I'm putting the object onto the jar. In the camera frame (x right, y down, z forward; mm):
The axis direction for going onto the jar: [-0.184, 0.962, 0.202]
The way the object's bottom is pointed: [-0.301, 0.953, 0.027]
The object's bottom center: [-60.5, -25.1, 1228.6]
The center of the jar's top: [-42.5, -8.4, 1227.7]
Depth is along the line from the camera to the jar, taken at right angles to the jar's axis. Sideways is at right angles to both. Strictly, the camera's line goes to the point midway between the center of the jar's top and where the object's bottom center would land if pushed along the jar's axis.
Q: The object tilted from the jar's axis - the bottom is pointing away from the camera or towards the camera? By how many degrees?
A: Towards, 9.8°
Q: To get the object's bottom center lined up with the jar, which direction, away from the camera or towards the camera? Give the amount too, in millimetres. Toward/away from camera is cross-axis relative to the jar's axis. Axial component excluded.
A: Towards, 4.4 mm
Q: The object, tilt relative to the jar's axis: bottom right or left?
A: Left
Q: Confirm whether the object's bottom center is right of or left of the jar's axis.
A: Left
